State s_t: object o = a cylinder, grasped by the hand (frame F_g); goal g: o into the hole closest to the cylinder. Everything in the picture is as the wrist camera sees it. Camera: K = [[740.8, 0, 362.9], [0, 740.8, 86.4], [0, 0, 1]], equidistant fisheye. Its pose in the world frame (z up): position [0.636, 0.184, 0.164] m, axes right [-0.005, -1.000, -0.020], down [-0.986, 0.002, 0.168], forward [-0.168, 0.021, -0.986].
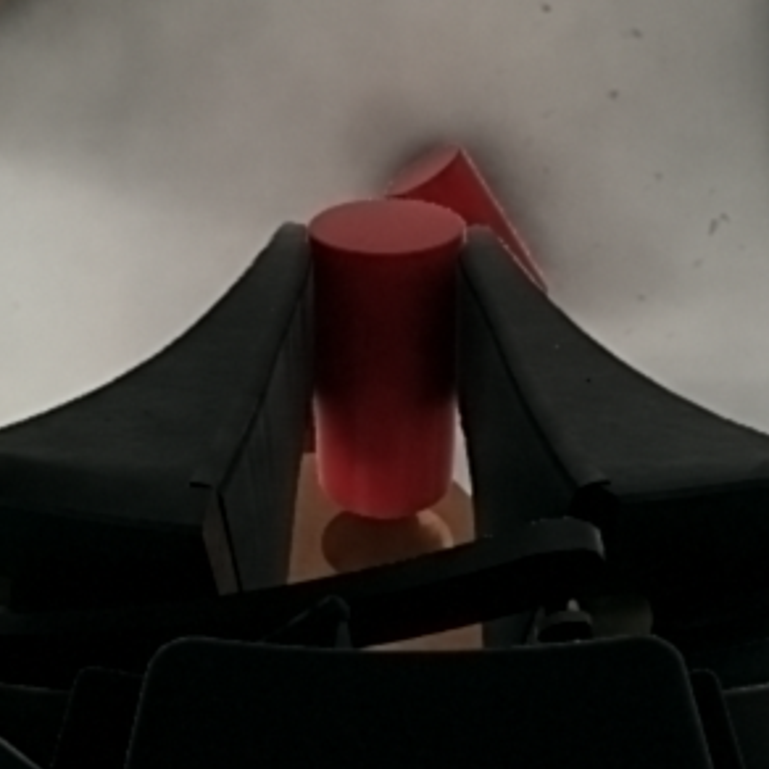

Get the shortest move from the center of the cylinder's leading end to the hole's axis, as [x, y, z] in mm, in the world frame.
[0.0, -0.3, -5.0]
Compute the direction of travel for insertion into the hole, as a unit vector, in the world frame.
[-1.00, 0.00, 0.00]
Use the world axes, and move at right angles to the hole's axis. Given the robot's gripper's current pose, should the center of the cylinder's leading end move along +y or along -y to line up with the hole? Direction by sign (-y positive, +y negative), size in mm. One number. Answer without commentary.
0.3
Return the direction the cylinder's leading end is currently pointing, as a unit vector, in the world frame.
[-1.00, -0.01, -0.01]
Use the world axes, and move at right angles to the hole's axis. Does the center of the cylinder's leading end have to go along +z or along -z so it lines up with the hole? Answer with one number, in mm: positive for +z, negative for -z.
-5.0
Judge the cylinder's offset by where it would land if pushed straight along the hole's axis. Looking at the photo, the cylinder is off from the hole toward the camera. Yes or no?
Yes
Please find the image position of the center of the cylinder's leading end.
[386, 474]
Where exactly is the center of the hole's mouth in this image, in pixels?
[386, 541]
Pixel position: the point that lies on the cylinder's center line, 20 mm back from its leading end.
[386, 384]
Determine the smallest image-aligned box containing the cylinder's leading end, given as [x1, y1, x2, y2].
[318, 435, 453, 519]
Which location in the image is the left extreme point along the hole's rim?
[321, 539]
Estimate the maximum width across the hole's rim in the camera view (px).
131
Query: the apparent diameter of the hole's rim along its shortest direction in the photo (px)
87
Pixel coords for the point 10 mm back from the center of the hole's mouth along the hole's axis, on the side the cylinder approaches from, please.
[387, 505]
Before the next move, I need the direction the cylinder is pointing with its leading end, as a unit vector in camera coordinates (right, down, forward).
[0.01, 0.98, 0.18]
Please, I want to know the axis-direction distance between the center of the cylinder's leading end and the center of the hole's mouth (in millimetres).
22.3
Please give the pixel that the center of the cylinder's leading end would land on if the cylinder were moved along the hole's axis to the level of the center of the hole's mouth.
[385, 558]
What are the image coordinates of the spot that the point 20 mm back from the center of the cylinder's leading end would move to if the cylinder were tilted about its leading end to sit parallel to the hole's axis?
[387, 383]
